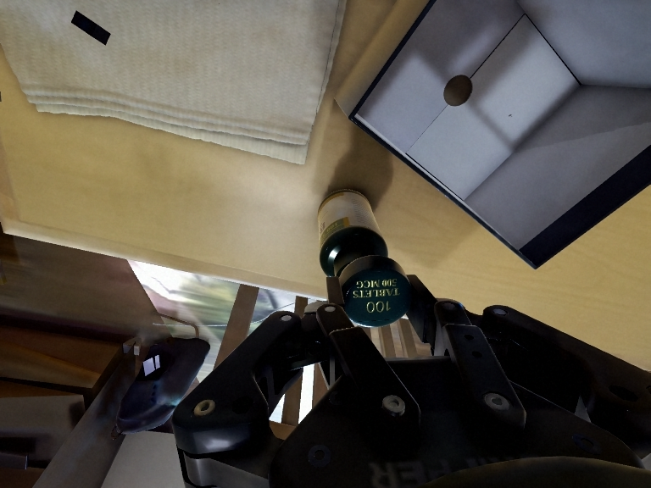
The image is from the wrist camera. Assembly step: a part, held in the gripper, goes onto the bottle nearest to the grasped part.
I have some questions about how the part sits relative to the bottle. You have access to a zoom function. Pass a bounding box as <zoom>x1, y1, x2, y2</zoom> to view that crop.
<zoom>310, 180, 450, 320</zoom>
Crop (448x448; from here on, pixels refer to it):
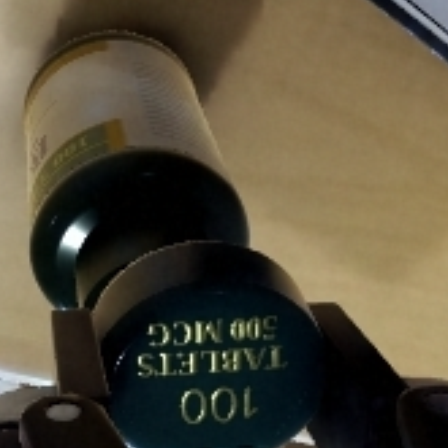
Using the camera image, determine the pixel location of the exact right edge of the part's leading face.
(306, 309)
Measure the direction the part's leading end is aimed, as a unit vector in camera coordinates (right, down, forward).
[0.00, -0.46, 0.89]
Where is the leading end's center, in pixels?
(197, 332)
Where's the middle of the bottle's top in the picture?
(155, 317)
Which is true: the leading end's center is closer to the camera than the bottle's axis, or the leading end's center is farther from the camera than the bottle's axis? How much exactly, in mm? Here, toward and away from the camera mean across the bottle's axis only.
11.1 mm closer
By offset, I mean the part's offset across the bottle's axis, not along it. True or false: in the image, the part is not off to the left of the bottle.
True
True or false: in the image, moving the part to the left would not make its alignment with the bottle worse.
True
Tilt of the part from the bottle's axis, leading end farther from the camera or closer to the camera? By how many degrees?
4.5° farther
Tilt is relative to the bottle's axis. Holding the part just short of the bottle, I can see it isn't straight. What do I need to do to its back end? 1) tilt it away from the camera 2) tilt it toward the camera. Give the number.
1
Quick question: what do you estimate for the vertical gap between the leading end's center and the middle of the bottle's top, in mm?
20.4
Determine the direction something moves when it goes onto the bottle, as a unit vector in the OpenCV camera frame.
[-0.04, -0.52, 0.85]
